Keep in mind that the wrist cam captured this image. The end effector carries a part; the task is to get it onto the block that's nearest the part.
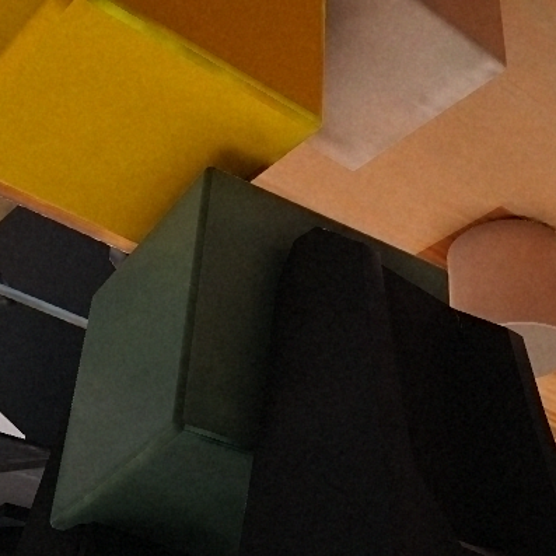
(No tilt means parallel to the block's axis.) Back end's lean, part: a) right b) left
b

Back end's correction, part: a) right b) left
a

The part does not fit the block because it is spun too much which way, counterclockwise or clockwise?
counterclockwise

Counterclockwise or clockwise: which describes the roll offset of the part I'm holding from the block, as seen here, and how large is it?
Counterclockwise, 9°.

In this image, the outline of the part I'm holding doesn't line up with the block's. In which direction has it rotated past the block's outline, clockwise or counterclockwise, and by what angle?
Counterclockwise, 9°.

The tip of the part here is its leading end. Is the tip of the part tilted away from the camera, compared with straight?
Yes

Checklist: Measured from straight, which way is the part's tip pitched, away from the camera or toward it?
The tip is pitched 2° away from the camera.

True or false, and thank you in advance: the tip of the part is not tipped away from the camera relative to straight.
False

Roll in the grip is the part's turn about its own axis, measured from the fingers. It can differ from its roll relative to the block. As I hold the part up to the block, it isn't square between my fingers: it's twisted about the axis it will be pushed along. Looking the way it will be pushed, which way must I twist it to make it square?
Clockwise

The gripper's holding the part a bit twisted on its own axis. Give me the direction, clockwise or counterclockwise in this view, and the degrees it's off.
Counterclockwise, 10°

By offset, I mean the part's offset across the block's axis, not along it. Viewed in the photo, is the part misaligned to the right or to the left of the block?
Left
